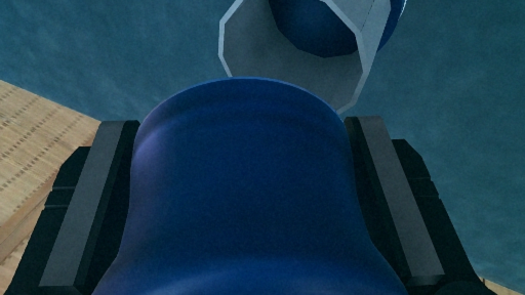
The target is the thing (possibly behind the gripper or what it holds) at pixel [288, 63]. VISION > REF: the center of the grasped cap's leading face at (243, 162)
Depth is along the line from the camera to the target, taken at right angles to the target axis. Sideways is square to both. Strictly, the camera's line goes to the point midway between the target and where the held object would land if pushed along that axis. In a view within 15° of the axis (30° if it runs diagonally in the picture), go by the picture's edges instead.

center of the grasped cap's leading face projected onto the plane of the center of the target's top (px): (286, 88)
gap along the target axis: 28.9 mm
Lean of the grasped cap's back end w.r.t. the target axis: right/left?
right
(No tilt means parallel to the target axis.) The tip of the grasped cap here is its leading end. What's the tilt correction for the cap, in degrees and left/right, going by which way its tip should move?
24° right
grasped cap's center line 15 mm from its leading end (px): (245, 221)
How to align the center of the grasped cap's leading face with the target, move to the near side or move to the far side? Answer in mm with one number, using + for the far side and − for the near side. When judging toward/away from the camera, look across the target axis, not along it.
-7.3
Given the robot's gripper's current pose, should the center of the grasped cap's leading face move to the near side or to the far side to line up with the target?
near side
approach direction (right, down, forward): [0.37, -0.68, 0.63]
